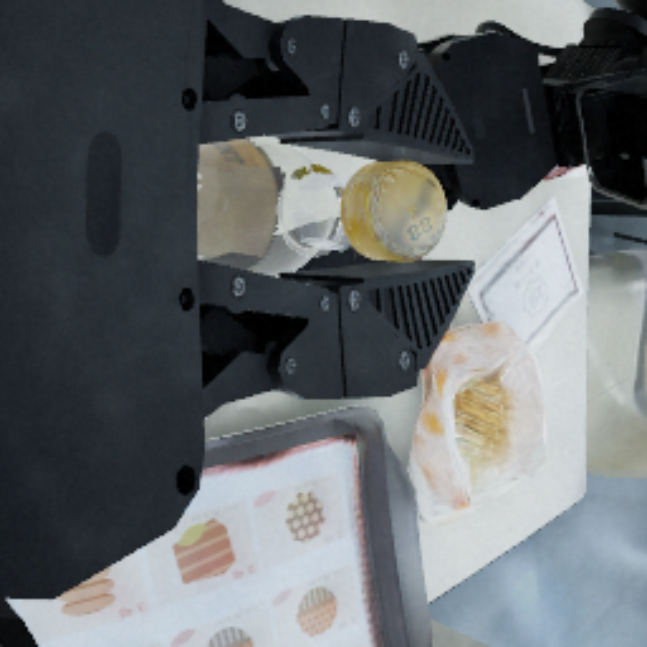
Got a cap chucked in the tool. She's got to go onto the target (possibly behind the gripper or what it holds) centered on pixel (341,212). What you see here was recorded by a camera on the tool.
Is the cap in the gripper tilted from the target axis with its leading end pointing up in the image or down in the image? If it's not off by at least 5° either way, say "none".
none
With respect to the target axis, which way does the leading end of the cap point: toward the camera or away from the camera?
away
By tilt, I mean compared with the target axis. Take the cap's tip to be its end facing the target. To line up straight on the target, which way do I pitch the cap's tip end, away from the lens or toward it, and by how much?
Toward the lens, 12°
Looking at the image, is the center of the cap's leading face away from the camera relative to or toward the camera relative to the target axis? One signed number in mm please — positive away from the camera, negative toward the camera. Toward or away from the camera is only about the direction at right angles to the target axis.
0
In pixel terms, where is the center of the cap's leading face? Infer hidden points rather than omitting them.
[380, 210]
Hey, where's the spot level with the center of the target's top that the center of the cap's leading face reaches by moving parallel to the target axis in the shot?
[341, 209]
